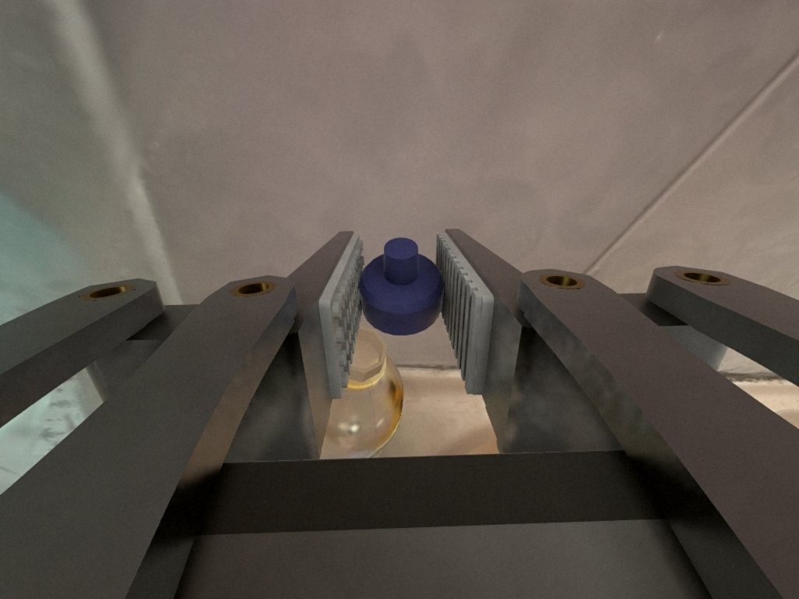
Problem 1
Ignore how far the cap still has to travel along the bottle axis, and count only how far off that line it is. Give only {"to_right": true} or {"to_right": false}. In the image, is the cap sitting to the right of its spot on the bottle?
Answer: {"to_right": true}
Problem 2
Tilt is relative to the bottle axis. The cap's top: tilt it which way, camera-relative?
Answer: Away from the camera.
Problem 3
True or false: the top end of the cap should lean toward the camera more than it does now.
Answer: False
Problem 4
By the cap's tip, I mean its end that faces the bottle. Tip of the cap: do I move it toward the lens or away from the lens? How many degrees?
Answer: Toward the lens, 4.4°
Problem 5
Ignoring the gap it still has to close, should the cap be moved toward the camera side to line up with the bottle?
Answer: Yes
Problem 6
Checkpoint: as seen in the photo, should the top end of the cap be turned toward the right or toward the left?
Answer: right
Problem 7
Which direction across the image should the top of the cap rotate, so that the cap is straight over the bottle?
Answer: Right
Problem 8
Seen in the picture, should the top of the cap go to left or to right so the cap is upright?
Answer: right
